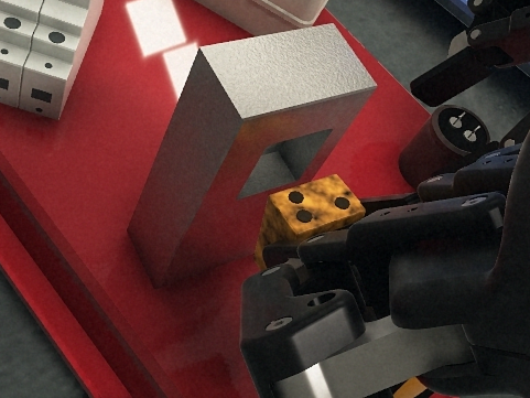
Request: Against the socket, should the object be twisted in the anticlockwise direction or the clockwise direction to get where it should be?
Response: clockwise
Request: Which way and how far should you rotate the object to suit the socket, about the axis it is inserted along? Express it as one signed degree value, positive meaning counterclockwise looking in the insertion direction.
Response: -3°
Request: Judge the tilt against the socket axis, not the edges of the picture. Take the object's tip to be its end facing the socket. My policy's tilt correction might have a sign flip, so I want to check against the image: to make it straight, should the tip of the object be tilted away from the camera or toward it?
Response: The tip should be tilted toward the camera.
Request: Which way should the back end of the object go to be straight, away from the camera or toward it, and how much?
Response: Away from the camera, 13 degrees.
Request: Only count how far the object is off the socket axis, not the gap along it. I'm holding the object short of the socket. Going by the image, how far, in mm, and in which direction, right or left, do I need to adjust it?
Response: 6 mm, right
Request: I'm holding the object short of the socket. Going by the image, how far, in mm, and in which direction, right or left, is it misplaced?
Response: 6 mm, left
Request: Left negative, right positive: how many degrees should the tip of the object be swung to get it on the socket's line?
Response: 6°
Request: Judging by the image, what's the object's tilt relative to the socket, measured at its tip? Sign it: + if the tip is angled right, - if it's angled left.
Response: -6°
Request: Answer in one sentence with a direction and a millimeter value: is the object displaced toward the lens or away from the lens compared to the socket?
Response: It is displaced 2 mm away from the lens.
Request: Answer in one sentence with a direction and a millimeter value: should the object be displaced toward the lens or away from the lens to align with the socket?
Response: It should be displaced 2 mm toward the lens.
